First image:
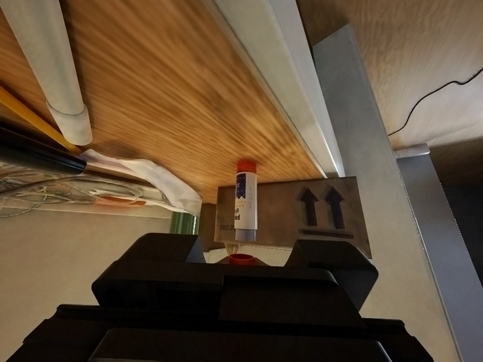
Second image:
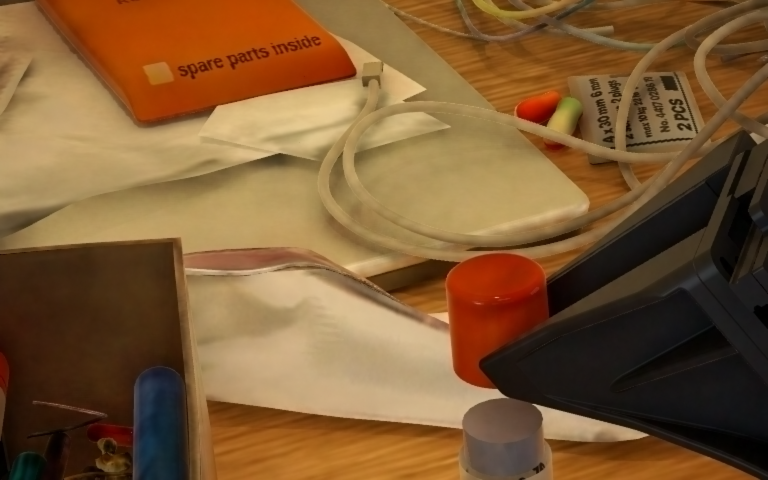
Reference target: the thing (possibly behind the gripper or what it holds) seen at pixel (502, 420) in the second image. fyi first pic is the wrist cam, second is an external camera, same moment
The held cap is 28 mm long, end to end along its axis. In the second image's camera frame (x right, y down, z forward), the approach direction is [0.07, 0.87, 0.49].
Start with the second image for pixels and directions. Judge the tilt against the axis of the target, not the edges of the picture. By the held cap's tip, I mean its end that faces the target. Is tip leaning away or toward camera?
toward

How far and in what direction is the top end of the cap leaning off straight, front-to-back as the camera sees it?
2° away from the camera

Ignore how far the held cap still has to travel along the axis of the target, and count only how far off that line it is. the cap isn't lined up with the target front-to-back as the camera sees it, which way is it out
back, away from the camera

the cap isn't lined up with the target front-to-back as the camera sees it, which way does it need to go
forward, toward the camera

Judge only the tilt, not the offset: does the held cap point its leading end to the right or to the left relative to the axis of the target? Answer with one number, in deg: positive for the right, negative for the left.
1
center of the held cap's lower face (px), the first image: (241,256)
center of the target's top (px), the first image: (245,240)
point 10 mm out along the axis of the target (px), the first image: (245,250)
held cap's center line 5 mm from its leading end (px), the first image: (241,261)
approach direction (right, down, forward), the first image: [0.04, -0.95, 0.30]
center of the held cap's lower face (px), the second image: (502,363)
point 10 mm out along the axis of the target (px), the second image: (500,389)
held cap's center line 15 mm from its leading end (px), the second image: (499,314)
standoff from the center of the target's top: 1.60 cm
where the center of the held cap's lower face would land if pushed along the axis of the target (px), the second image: (505,412)
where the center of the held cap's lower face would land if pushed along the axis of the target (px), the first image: (242,239)

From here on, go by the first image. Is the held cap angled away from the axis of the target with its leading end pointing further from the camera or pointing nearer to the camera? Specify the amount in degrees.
1 degree nearer

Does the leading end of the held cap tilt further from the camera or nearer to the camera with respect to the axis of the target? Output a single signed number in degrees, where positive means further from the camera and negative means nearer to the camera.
-1
